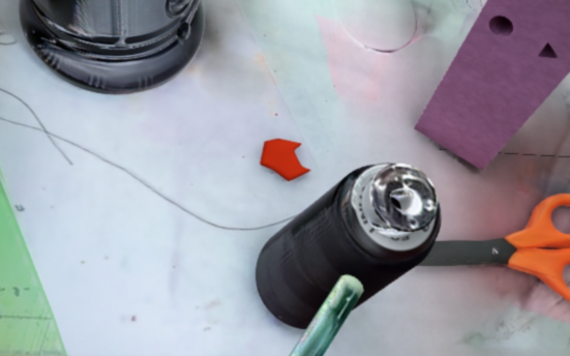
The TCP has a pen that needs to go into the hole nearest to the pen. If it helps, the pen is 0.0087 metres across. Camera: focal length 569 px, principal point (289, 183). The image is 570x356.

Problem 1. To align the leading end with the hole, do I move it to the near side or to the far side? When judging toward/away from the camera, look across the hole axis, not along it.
Far side

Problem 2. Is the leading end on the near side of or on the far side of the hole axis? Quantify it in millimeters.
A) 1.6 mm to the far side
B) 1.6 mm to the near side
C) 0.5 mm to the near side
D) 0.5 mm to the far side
B

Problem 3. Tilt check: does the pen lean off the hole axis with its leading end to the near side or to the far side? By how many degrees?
Far side, 1°
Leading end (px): (353, 281)
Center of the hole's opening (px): (500, 26)
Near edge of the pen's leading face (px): (356, 277)
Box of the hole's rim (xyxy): [489, 15, 513, 36]
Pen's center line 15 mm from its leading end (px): (329, 318)
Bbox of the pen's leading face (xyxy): [341, 272, 365, 290]
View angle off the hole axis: 41°
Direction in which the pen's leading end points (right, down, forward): [0.55, -0.71, 0.45]

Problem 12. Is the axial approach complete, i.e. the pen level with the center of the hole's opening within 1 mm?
No
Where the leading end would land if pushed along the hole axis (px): (514, 30)
